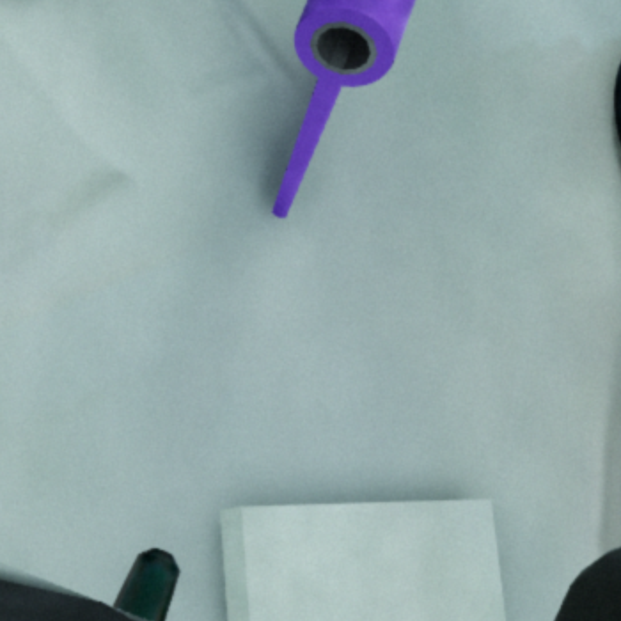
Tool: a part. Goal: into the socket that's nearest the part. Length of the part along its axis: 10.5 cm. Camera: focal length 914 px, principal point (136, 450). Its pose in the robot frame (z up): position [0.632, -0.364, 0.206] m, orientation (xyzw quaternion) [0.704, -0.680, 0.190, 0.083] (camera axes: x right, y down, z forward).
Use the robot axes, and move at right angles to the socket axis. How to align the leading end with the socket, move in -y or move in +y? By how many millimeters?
+y, 3.5 mm
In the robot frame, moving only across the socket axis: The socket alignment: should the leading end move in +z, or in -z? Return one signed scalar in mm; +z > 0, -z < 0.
5.1
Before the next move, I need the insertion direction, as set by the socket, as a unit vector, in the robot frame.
[0.93, -0.38, 0.00]
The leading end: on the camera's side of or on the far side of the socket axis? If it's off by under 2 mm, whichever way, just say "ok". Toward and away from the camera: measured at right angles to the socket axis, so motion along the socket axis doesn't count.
far side
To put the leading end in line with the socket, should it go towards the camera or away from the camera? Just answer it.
towards
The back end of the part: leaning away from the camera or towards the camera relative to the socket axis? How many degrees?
towards, 0.8 degrees
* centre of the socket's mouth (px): (343, 49)
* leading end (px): (162, 552)
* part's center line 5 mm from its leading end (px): (152, 578)
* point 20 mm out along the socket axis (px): (314, 125)
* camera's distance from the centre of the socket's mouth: 21.0 cm
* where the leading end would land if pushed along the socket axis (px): (343, 72)
